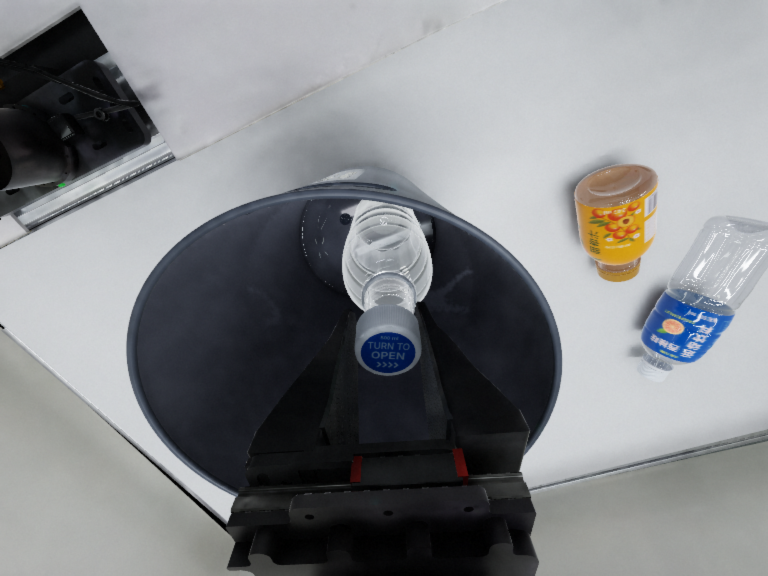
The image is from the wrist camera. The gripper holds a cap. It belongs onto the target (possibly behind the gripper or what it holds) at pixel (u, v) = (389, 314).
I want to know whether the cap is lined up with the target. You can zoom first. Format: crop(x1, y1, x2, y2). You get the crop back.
crop(340, 260, 450, 370)
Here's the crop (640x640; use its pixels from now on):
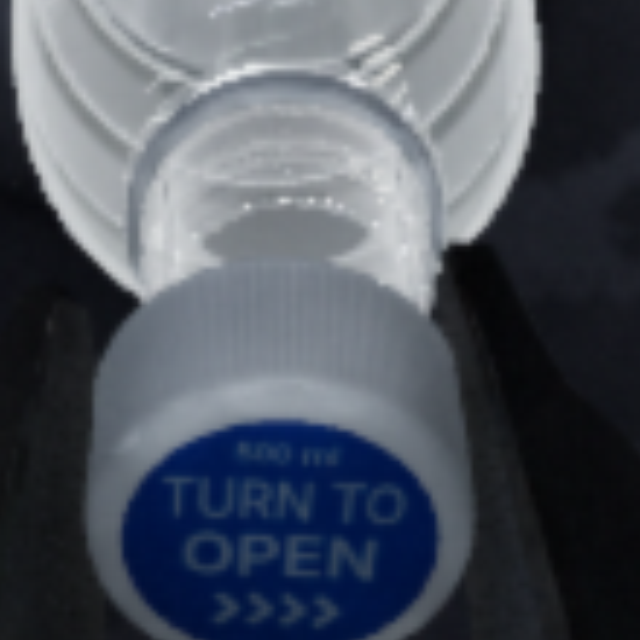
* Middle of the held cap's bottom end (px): (278, 407)
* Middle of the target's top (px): (290, 315)
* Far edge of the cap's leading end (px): (284, 545)
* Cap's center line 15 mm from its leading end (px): (279, 530)
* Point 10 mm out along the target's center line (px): (293, 376)
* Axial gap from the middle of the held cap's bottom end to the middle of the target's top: 12.4 mm
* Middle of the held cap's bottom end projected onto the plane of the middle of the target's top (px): (275, 329)

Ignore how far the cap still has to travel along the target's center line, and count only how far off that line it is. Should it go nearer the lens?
Yes

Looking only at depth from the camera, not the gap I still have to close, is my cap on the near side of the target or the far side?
It's on the far side.

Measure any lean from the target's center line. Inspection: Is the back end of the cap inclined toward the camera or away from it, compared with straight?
The back end is inclined 5° away from the camera.
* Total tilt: 5°
